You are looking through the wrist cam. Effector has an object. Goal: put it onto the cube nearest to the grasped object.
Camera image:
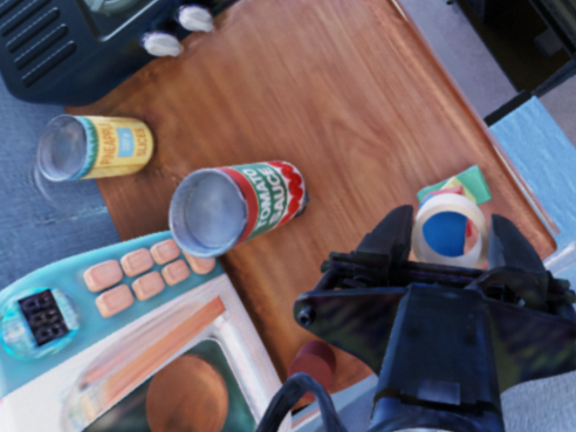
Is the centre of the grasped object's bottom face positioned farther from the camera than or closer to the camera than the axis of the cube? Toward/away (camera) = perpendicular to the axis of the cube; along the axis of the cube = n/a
closer
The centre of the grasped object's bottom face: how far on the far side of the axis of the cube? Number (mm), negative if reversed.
-6.5
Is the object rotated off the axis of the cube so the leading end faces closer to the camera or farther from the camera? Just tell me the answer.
closer
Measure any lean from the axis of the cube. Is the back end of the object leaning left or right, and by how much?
Right, 6.3°
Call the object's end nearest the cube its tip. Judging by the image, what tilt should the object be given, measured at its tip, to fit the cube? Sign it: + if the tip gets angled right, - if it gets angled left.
6.3°
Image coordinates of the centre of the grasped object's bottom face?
[450, 228]
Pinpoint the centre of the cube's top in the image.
[440, 232]
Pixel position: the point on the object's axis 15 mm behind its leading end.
[450, 242]
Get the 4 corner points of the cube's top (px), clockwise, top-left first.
[419, 202], [467, 209], [462, 264], [413, 256]
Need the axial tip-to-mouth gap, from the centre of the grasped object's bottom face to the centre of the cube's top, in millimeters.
6.7 mm
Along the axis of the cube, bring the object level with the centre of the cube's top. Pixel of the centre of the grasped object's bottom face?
[451, 225]
